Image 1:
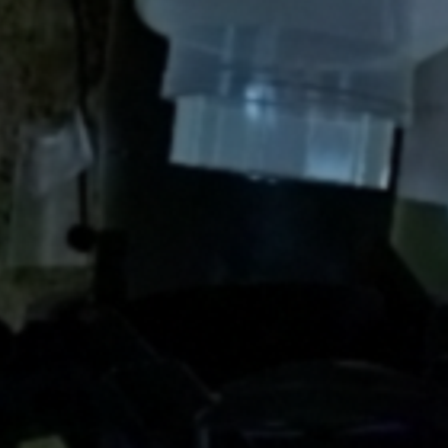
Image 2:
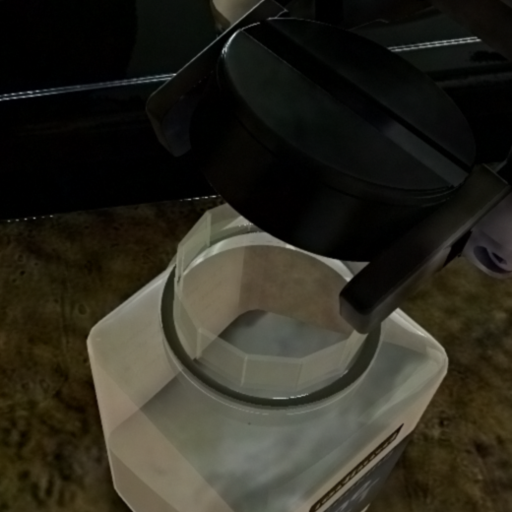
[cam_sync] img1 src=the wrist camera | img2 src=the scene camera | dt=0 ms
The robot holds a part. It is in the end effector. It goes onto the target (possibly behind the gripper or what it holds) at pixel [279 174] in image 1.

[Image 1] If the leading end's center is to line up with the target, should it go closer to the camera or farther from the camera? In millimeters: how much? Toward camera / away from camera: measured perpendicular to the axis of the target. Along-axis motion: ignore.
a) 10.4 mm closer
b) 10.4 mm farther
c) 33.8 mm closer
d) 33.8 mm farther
b
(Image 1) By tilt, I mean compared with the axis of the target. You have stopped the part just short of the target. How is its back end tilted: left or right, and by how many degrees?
Right, 9.9°
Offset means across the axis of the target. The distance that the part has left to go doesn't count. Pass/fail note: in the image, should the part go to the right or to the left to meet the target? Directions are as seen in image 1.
To the right
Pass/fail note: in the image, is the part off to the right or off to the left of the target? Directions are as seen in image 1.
Off to the left
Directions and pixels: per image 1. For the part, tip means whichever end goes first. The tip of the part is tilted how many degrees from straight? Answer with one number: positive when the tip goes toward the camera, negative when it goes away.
-20.4°
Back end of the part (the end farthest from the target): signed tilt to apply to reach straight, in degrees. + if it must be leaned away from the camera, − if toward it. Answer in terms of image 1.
20.4°
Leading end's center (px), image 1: [254, 305]
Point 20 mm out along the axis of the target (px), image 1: [267, 262]
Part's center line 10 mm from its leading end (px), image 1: [255, 352]
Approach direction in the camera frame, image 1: [0.11, -0.99, -0.05]
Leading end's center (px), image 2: [307, 166]
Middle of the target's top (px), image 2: [275, 272]
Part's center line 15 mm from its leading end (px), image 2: [341, 113]
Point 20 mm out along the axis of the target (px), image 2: [283, 223]
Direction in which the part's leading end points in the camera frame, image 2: [-0.26, 0.65, 0.71]
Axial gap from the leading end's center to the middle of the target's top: 28.0 mm
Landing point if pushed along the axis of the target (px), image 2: [293, 240]
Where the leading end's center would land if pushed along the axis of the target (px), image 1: [271, 174]
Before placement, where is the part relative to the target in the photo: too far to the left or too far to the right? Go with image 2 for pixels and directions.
It's too far to the right.
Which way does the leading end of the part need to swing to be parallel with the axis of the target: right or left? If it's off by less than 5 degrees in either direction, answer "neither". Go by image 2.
Right
